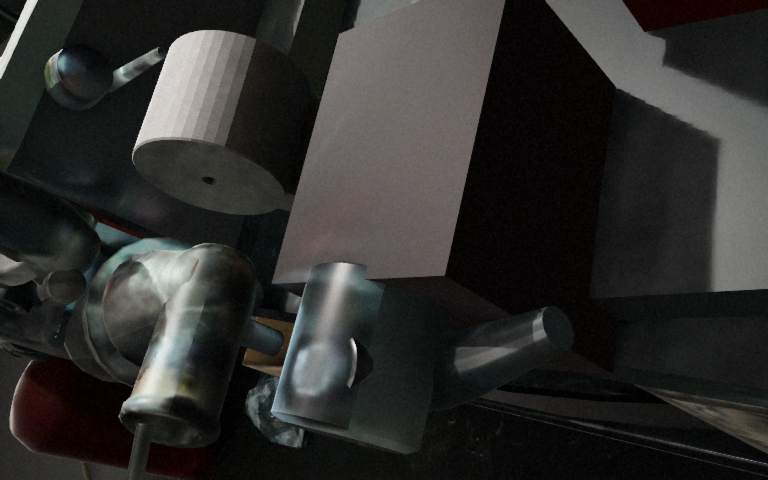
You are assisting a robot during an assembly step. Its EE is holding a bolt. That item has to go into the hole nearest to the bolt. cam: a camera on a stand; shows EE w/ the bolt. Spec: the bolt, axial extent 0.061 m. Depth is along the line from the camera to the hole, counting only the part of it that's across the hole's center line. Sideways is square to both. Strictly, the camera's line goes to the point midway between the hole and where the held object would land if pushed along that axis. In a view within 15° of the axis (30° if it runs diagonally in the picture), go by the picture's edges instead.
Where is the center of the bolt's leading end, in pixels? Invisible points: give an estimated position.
(145, 423)
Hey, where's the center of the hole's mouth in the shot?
(210, 180)
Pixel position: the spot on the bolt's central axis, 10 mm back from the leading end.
(137, 464)
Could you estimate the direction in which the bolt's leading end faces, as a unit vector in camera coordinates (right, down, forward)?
[0.08, -0.94, 0.33]
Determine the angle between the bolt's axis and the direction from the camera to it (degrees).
88
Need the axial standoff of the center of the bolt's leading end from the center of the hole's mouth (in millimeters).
71.7
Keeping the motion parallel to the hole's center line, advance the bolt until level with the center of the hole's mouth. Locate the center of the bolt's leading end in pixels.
(216, 182)
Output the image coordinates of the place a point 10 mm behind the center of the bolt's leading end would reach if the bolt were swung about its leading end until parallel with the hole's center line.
(133, 463)
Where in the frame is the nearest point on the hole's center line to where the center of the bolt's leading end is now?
(138, 422)
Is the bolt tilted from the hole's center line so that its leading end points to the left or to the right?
left
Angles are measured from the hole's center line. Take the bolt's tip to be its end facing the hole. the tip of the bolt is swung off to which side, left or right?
left
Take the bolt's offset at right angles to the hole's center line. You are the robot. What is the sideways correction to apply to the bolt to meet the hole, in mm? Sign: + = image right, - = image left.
-1.8 mm
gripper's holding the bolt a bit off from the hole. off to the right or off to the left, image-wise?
to the right
